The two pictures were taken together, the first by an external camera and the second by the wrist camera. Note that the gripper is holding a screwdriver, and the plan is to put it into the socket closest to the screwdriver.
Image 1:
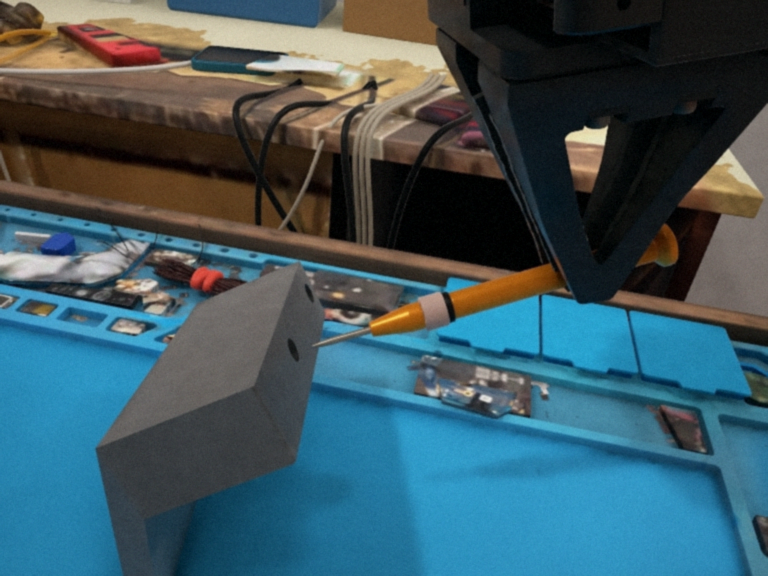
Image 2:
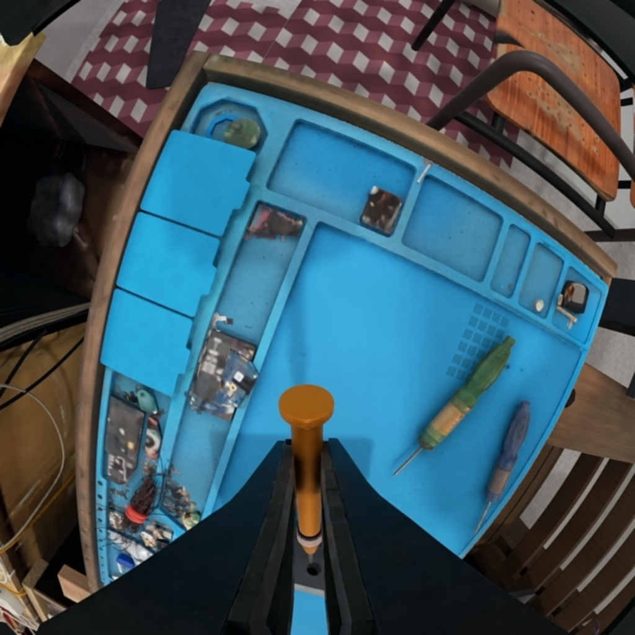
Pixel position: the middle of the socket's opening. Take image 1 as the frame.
[293, 350]
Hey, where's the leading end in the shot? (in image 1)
[312, 346]
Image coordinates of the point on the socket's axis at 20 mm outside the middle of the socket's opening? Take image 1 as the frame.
[356, 325]
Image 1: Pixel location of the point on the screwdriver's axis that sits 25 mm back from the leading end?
[393, 323]
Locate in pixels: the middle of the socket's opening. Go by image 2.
[314, 569]
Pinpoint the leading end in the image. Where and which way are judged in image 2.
[310, 562]
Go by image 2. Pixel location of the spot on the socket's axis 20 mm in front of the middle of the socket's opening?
[317, 563]
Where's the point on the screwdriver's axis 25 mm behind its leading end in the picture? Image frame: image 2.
[310, 544]
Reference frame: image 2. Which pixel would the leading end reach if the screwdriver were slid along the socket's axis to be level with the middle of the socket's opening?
[310, 563]
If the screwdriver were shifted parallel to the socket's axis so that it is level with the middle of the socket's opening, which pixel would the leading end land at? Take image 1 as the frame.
[297, 352]
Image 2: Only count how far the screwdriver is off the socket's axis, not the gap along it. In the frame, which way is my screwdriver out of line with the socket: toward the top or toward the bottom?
top
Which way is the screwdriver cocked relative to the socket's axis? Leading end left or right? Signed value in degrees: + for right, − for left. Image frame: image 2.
5
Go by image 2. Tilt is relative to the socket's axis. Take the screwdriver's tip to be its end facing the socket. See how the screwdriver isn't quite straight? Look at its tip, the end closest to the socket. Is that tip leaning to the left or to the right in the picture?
Right
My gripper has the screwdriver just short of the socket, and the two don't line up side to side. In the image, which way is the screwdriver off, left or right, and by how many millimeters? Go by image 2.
Left, 1.9 mm
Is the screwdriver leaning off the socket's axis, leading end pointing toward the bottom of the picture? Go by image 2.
Yes
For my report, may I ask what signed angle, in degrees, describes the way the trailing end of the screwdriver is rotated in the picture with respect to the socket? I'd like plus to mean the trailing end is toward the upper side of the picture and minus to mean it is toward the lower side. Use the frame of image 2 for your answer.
+10°
